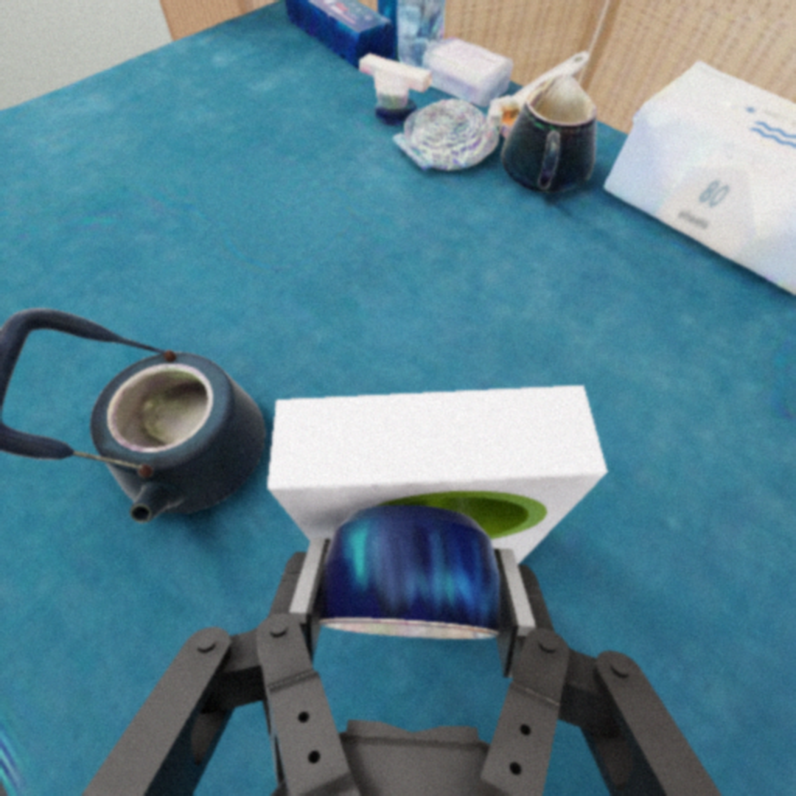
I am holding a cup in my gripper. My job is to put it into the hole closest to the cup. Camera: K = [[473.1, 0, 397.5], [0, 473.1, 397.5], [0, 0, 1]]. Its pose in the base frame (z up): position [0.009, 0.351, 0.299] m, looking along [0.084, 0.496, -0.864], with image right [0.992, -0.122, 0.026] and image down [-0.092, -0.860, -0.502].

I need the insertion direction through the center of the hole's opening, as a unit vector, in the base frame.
[0.08, 1.00, 0.00]

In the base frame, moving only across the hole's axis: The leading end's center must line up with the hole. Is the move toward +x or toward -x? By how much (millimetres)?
15 mm +x

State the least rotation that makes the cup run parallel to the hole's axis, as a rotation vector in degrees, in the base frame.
[-1, 0, 6]

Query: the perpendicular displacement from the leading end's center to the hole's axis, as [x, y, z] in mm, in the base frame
[15.3, -1.3, -13.3]

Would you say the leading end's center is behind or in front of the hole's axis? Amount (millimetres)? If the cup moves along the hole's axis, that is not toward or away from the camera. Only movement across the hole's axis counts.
Unclear from this view: probably between 24 mm in front and 13 mm in front. A closer look or another angle would help.

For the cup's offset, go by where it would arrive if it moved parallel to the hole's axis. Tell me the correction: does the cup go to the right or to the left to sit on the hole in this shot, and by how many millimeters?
To the right, 14 millimeters
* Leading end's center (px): [412, 523]
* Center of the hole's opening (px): [448, 522]
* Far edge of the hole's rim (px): [447, 541]
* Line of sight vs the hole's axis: 75 degrees
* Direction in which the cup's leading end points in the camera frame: [0.06, -0.87, 0.50]
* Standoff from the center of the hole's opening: 3 mm
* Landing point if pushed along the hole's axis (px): [412, 514]
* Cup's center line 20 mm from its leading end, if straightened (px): [415, 579]
